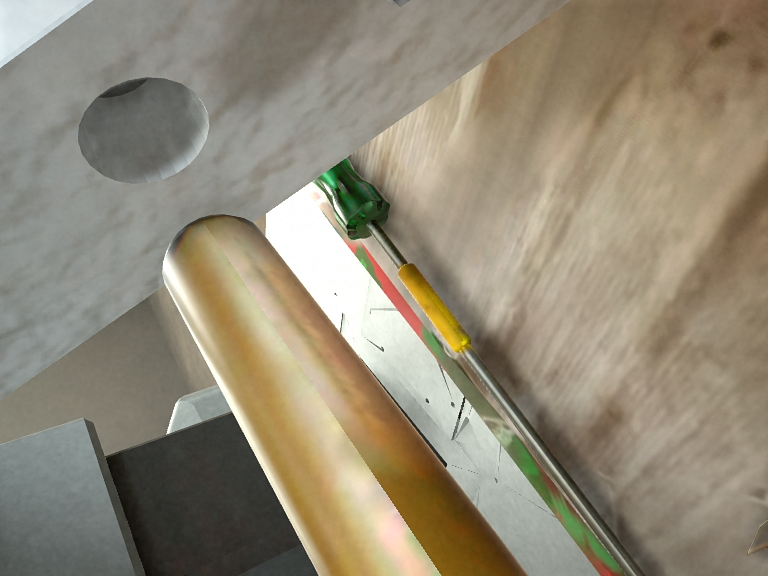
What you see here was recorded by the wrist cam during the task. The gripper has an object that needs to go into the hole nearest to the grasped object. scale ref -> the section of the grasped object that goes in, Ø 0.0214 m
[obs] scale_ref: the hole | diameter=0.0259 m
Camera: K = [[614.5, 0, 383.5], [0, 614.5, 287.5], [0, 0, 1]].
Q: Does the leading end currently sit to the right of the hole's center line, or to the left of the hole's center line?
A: Right

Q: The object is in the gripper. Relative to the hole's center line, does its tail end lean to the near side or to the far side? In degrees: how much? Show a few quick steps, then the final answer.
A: If it were straight, the object would be seen about 52° from end-on
It's seen about 44° from end-on
Its tail end leans 52 - 44 = 8° to the near side, so its leading end points to the far side
Answer: Near side, 8°

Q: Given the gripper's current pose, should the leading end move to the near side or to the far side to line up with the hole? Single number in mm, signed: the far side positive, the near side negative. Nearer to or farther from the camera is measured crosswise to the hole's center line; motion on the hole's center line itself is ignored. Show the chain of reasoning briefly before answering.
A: Leading end at (209, 250), hole at (147, 134)
Gap along the axis ≈ 26.5 mm
Pushed straight in, it lands at (166, 163)
Its miss has a component of 34.3 px to the far side
Scale that way ≈ 3.76 px/mm
Offset = 34.3 / 3.76 = 9.1 mm
Answer: -9.1

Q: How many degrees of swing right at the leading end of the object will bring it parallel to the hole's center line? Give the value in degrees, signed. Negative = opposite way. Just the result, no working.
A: 4
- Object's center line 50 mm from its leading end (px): (336, 449)
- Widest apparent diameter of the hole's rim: 133 px
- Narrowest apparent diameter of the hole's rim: 104 px
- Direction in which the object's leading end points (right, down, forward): [-0.54, -0.63, 0.55]
